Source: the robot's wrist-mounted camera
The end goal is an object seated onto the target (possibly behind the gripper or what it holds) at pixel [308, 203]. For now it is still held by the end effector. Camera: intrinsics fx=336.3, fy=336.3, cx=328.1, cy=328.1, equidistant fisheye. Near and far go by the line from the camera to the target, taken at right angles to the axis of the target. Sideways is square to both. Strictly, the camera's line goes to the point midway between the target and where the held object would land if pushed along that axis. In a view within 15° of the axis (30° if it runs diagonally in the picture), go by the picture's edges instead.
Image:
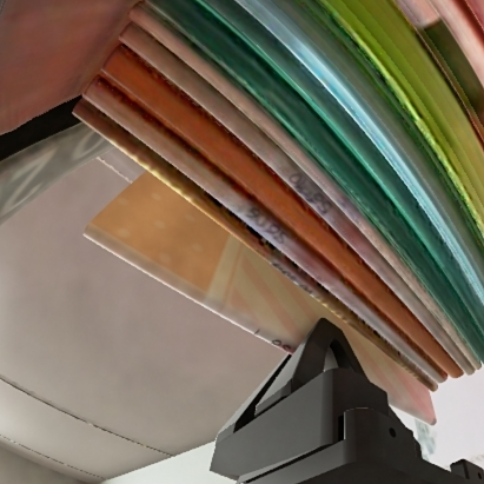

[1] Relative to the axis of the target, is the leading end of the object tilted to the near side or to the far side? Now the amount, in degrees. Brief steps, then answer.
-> Leading end at (309, 257)
10 mm back along its center line: (298, 267)
If it were straight, that would be at (297, 265)
The difference has a component of 0.1 px to the far side
At about 0.69 px/mm, that's 0.1 / 0.69 = 0.1 mm
Its tail end leans asin(0.1 / 10) = 1° that way, so its leading end points to the near side
Answer: near side, 1°
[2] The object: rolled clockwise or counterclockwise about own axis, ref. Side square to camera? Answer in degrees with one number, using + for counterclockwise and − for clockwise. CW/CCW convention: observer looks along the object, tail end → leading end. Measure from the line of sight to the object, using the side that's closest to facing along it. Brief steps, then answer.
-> Across its leading end, its midline runs from (162, 158) to (413, 334)
Square to the camera, that would run from (195, 146) to (418, 371)
So it's rolled about 22° clockwise
Answer: -22
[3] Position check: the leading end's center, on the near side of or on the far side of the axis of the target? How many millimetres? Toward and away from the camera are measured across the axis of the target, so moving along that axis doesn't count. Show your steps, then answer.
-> Leading end at (309, 257), target at (308, 203)
Gap along the axis ≈ 23.6 mm
Pushed straight on, it lands at (339, 236)
Its miss has a component of 4.7 px to the far side
Scale that way ≈ 0.51 px/mm
Offset = 4.7 / 0.51 = 9.2 mm
Answer: far side, 9.2 mm
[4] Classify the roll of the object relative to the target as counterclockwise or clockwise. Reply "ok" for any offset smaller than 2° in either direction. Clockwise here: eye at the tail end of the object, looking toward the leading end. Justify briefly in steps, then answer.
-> Across its leading end, its midline runs from (162, 158) to (413, 334)
Matched to the target, that would run from (156, 163) to (410, 326)
So it's rolled about 5° counterclockwise
Answer: counterclockwise
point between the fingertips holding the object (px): (325, 329)
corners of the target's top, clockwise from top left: (69, 115), (201, 57), (385, 241), (429, 393)
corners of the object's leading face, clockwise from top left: (86, 225), (202, 128), (395, 275), (437, 422)
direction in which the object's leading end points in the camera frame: [0.67, -0.54, -0.50]
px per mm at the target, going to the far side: 0.6
